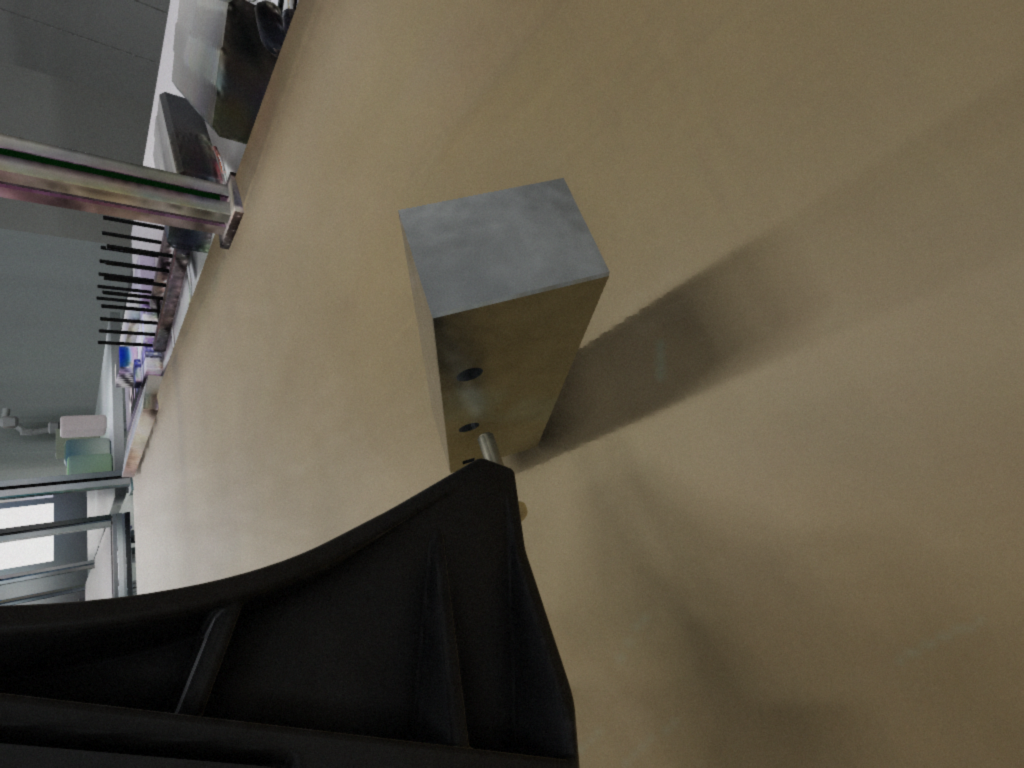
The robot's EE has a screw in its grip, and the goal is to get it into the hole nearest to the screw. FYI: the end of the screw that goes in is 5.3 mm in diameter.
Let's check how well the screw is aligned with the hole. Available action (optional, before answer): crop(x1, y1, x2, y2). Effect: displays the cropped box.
crop(430, 390, 530, 490)
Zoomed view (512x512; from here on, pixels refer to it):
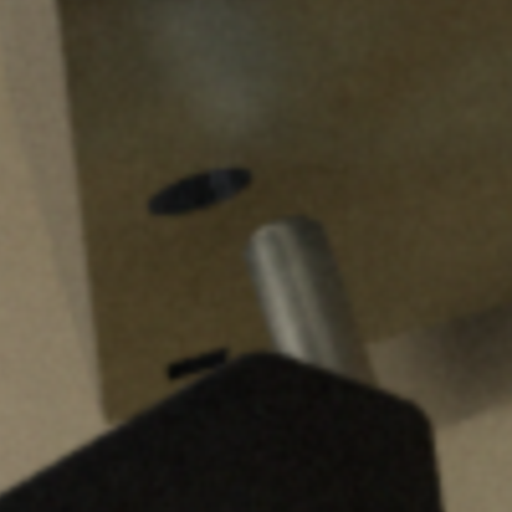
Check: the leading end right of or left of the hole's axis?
right
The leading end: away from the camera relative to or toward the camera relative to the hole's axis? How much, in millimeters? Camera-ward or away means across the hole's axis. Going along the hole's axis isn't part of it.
toward, 0.6 mm
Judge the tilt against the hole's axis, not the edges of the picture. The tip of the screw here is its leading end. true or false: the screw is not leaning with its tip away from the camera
false
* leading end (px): [281, 234]
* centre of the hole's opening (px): [199, 191]
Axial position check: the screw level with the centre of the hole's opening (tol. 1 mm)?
no
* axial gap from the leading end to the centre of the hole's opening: 4.5 mm
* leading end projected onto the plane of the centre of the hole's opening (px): [260, 168]
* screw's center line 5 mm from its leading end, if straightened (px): [306, 308]
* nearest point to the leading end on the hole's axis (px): [220, 257]
